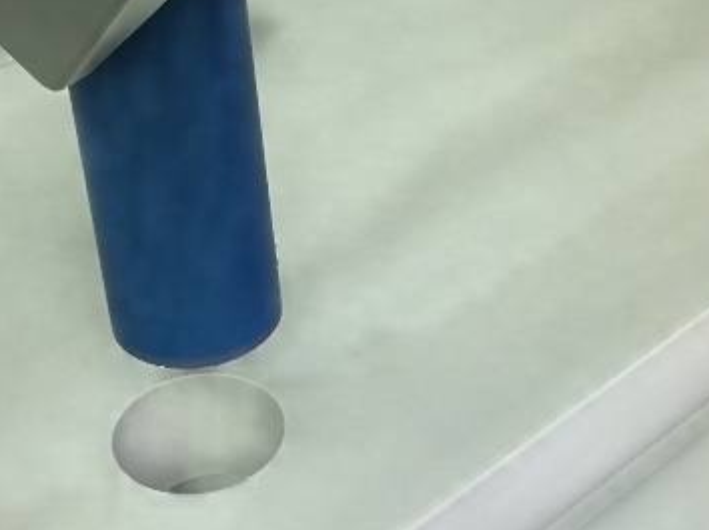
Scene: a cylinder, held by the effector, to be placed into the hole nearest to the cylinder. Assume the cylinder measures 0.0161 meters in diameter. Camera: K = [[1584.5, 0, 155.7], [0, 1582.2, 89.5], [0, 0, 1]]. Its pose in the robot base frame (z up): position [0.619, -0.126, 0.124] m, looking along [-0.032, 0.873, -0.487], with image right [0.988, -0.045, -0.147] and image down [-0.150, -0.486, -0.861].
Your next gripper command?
Move the cylinder 1.8 mm to the left and 0.8 mm toward the viewer. Then slide it straight in.

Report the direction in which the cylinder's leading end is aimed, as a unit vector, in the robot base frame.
[-0.02, -0.02, -1.00]

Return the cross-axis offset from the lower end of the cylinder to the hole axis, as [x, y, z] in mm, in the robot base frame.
[-1.7, -0.9, 0.0]

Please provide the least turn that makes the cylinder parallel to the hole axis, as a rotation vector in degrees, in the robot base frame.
[1, -1, 0]

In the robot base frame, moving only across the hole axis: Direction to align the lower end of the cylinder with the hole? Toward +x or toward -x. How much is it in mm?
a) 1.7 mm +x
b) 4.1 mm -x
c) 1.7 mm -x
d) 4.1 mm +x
c

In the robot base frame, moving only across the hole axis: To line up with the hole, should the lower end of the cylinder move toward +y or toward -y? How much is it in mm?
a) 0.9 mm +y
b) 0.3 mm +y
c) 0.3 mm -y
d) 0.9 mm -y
d

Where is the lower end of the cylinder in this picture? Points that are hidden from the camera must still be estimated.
(197, 318)

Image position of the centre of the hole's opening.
(197, 430)

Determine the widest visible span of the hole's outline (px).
172

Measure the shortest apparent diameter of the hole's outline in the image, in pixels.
116

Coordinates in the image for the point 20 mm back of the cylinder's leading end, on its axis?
(169, 135)

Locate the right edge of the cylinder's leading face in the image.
(281, 304)

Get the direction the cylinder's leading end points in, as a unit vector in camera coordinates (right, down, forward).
[0.13, 0.87, 0.47]

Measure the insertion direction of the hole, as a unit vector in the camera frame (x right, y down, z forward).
[0.15, 0.86, 0.49]

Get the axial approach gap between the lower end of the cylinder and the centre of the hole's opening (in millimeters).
12.8

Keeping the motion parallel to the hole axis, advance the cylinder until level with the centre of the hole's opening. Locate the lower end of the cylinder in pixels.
(214, 421)
